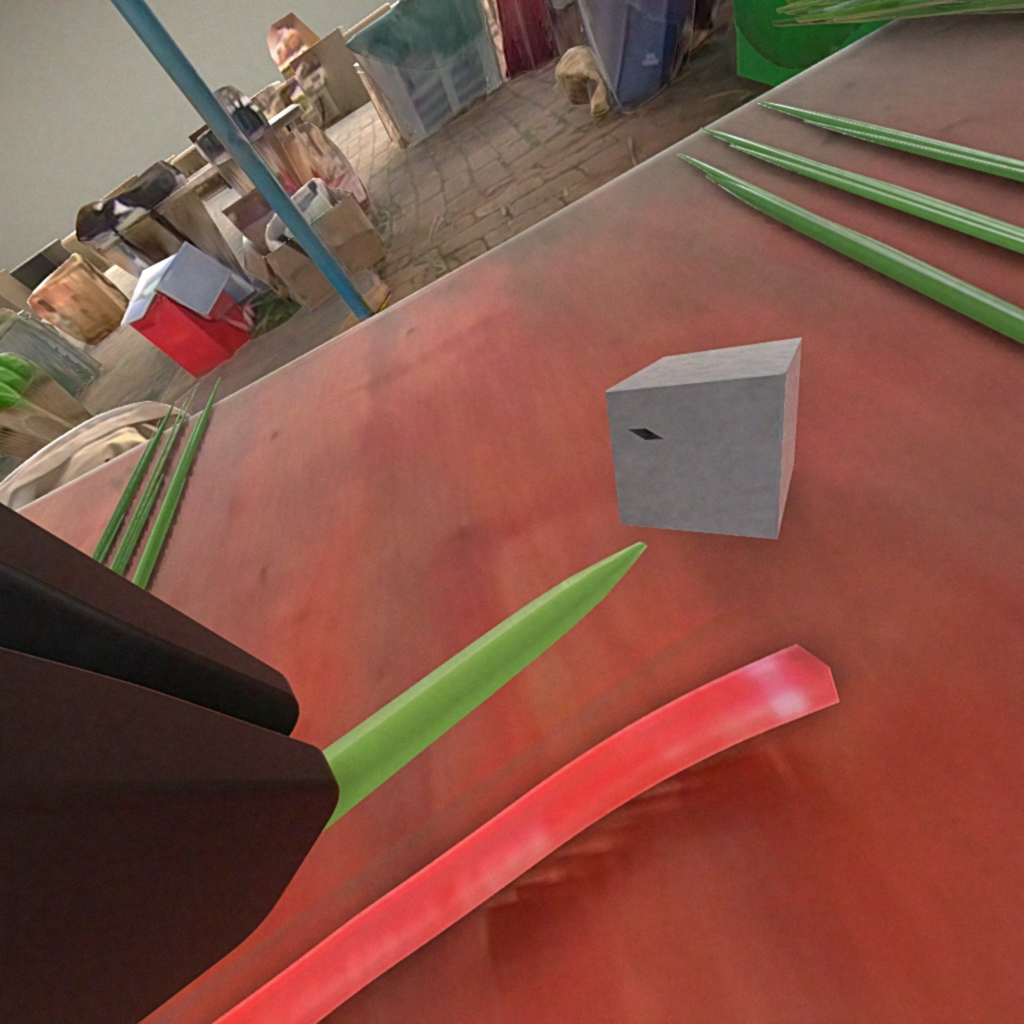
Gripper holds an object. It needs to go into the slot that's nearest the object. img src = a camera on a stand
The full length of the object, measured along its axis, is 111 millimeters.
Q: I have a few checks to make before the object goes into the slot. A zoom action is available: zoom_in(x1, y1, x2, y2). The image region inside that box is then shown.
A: zoom_in(480, 370, 840, 730)
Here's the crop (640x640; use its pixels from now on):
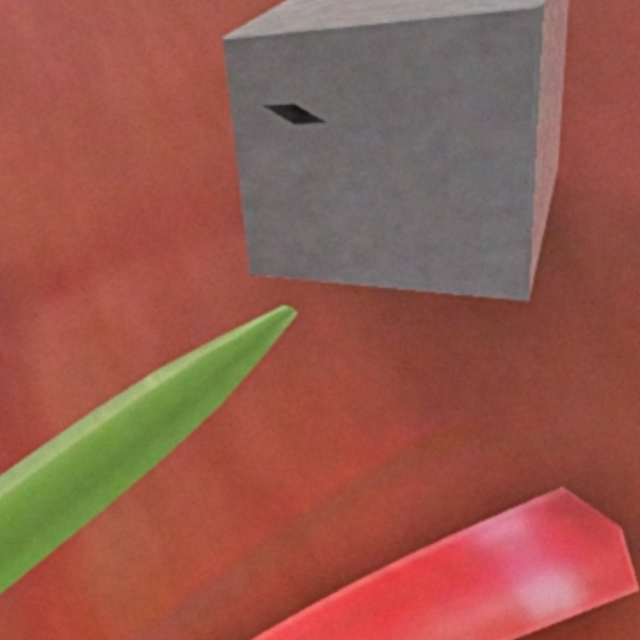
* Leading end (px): (292,307)
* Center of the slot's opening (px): (294,114)
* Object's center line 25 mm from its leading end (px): (59,485)
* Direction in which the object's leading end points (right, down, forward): [0.75, -0.41, 0.52]
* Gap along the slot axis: 25.9 mm
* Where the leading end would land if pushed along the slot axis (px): (373,187)
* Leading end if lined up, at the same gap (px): (190,209)
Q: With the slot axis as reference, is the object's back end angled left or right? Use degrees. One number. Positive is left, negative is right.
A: 15
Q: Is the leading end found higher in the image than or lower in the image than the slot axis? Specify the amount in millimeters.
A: Lower, 6.1 mm
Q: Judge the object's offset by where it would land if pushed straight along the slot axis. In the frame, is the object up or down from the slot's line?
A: It's down from the line in the frame.
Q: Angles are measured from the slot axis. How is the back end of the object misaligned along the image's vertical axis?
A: Tilted down
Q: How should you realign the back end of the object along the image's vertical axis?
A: Tilt it up
